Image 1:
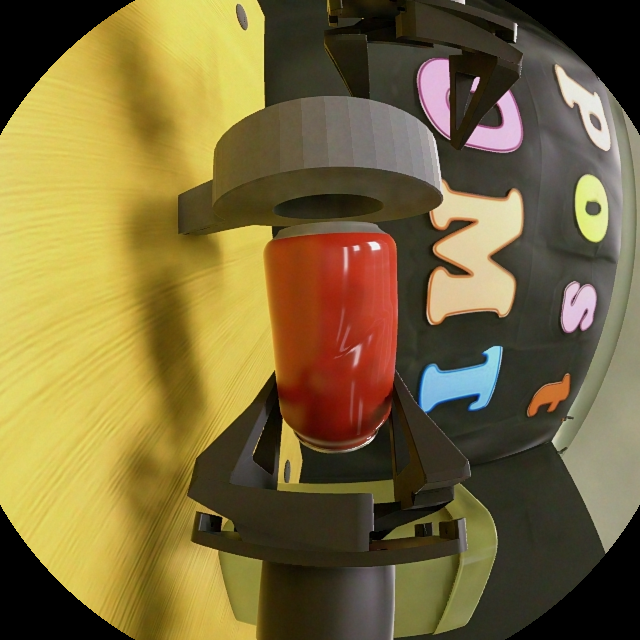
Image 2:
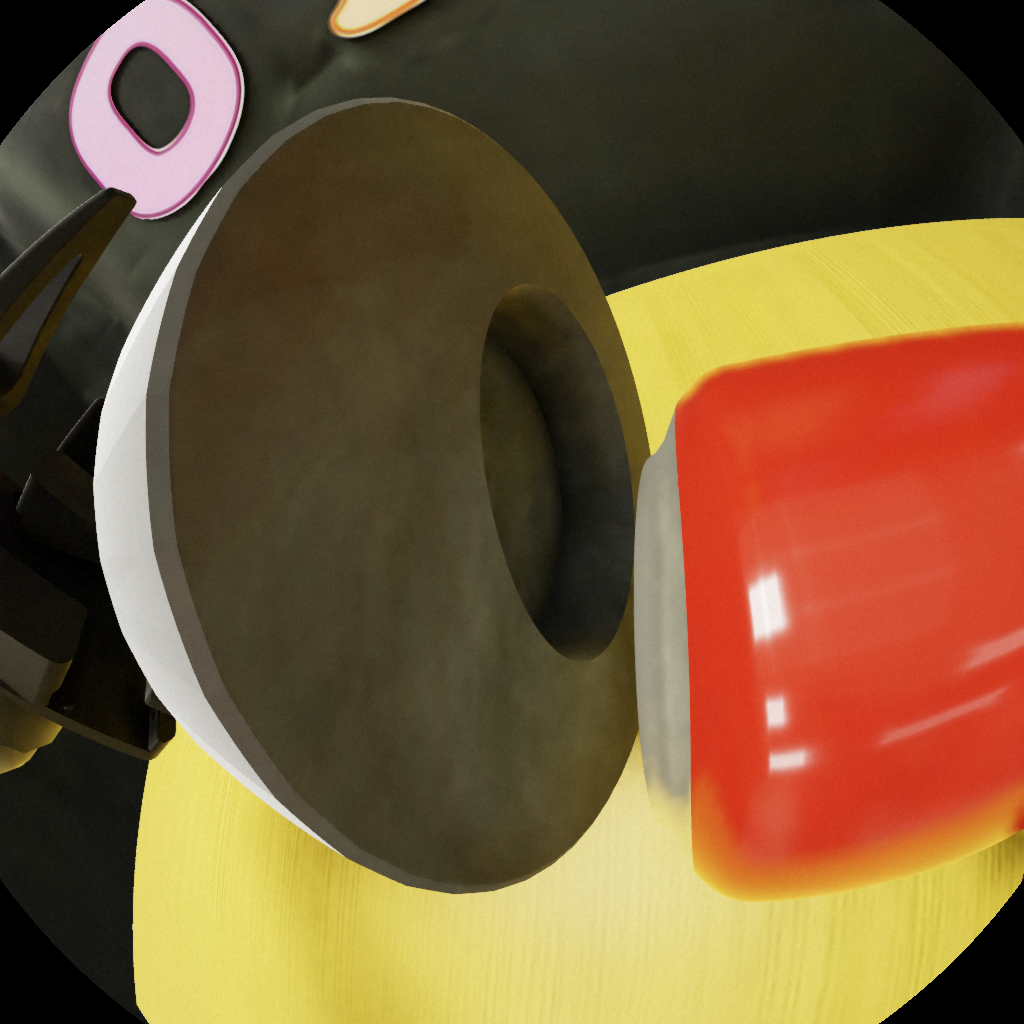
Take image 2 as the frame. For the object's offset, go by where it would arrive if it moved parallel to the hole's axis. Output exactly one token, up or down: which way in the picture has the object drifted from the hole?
down
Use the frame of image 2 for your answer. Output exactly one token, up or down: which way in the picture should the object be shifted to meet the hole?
up
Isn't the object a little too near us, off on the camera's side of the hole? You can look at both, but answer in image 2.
Yes
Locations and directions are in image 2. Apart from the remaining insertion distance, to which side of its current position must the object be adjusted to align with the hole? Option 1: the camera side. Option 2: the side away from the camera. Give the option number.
2
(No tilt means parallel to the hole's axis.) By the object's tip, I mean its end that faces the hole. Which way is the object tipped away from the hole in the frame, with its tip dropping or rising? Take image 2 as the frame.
dropping
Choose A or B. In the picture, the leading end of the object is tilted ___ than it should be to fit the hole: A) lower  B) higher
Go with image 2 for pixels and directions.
A
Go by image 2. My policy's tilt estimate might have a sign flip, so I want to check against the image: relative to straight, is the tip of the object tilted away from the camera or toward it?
The tip is tilted toward the camera.
